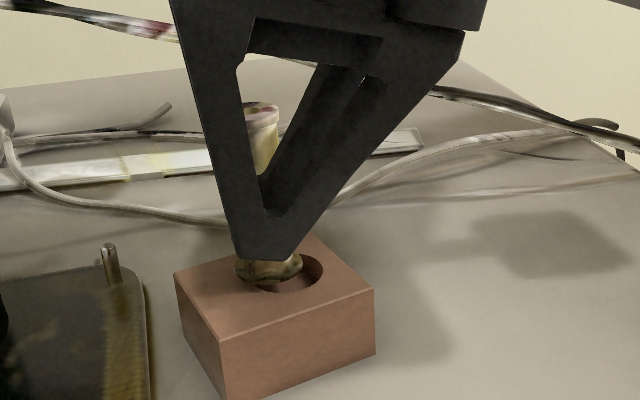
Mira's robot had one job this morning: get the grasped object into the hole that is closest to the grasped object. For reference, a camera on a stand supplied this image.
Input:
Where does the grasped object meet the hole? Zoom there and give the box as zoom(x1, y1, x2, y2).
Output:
zoom(180, 150, 400, 370)
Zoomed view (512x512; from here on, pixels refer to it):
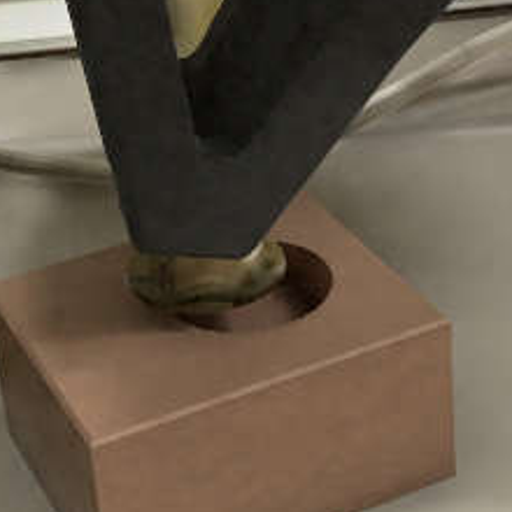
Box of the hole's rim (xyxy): [159, 240, 333, 332]
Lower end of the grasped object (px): (206, 270)
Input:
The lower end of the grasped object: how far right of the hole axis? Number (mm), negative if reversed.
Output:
-5.0
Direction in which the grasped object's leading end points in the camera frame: [0.04, 0.90, 0.44]
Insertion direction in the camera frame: [0.06, 0.90, 0.44]
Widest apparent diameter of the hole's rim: 174 px
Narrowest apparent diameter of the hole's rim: 91 px
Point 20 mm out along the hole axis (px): (233, 146)
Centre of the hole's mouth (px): (246, 284)
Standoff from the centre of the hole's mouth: 2.7 mm
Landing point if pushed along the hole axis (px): (207, 288)
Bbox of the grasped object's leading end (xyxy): [126, 231, 285, 313]
